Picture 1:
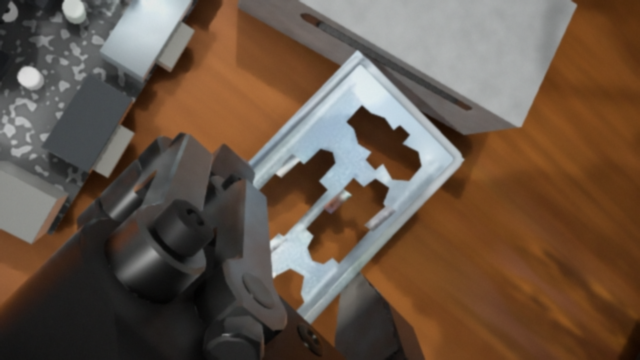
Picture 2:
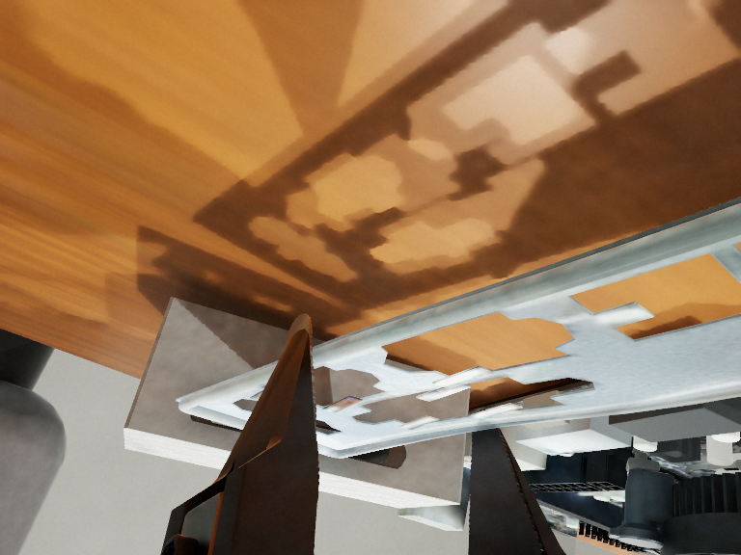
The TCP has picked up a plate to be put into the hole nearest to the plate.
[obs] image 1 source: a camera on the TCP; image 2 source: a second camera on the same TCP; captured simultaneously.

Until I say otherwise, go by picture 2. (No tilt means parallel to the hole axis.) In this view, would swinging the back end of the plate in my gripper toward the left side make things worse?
No
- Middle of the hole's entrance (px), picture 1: (388, 63)
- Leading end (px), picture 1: (415, 104)
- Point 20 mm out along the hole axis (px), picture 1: (362, 117)
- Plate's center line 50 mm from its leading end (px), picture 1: (307, 216)
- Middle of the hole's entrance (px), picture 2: (304, 436)
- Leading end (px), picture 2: (263, 432)
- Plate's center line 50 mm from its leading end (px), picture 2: (385, 403)
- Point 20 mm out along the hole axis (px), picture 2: (324, 425)
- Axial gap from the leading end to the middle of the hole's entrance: 9 mm
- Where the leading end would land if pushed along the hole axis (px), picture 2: (257, 436)
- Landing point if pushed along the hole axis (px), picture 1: (426, 80)
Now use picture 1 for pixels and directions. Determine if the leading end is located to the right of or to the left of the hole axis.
Right
